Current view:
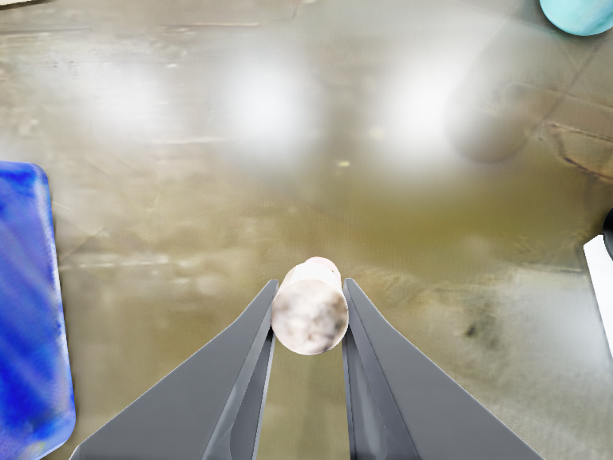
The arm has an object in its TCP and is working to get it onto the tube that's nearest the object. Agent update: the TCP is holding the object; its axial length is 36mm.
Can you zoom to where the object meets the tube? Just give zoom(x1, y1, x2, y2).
zoom(250, 260, 370, 380)
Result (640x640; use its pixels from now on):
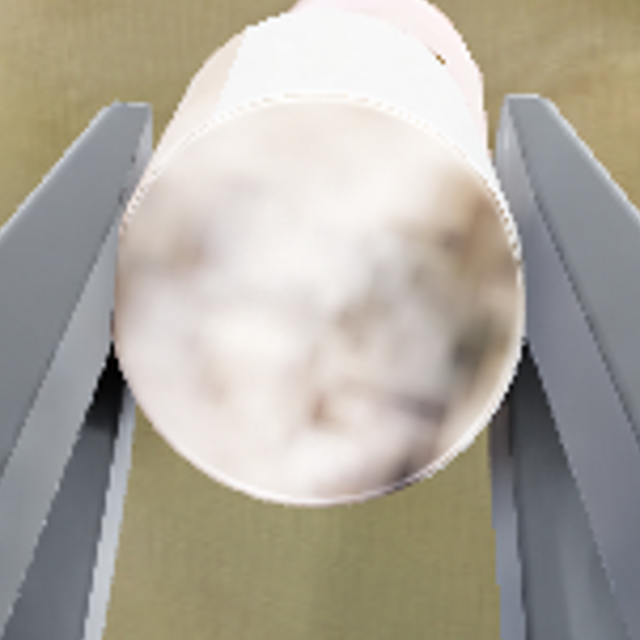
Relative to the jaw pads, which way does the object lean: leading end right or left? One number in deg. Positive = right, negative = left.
1
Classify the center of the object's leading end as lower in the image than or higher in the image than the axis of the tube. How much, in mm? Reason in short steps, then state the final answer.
Leading end at [324, 162], tube at [380, 122]
Gap along the axis ≈ 12.5 mm
Pushed straight on, it lands at [322, 145]
Its miss has a component of 23.2 px down in the image
Scale that way ≈ 11.04 px/mm
Offset = 23.2 / 11.04 = 2.1 mm
Answer: Lower, 2.1 mm
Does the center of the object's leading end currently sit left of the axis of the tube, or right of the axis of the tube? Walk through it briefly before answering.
Leading end at [324, 162], tube at [380, 122]
Gap along the axis ≈ 12.5 mm
Pushed straight on, it lands at [322, 145]
Its miss has a component of 57.4 px left
Scale that way ≈ 10.84 px/mm
Offset = 57.4 / 10.84 = 5.3 mm
Answer: Left
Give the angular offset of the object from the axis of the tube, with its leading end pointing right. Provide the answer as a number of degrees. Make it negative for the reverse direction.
1
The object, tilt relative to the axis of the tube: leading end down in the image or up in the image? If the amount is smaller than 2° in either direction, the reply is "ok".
Up
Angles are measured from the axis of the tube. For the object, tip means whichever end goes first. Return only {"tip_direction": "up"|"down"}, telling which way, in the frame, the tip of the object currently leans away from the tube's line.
{"tip_direction": "up"}
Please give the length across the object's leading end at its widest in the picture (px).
310 px
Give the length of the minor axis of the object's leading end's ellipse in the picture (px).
305 px
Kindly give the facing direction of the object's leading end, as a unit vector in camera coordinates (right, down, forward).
[0.03, -0.03, 1.00]
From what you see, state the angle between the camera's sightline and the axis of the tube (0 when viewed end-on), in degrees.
6°
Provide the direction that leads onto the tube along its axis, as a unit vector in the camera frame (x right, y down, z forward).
[0.01, 0.09, 1.00]
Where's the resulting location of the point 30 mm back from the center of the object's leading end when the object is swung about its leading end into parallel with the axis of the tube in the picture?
[328, 218]
